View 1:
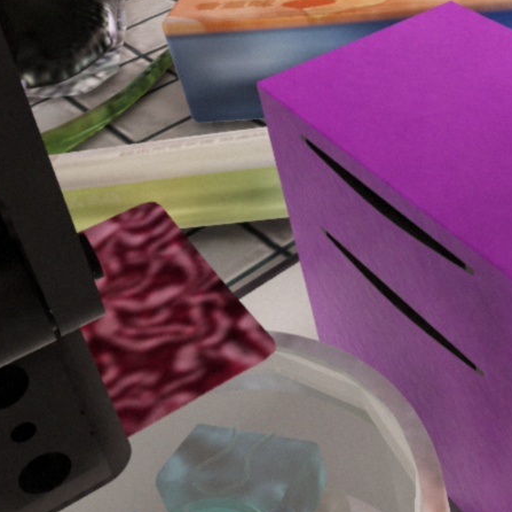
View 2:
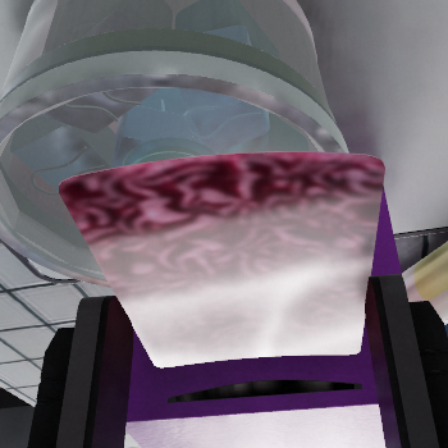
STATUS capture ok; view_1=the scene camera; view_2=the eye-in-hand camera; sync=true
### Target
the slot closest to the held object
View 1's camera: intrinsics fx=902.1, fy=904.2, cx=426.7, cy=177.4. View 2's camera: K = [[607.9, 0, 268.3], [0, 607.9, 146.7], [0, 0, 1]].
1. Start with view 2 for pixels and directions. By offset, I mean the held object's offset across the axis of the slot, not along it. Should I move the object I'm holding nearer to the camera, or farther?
I should move it farther.
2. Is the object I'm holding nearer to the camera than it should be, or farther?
It's nearer than it should be.
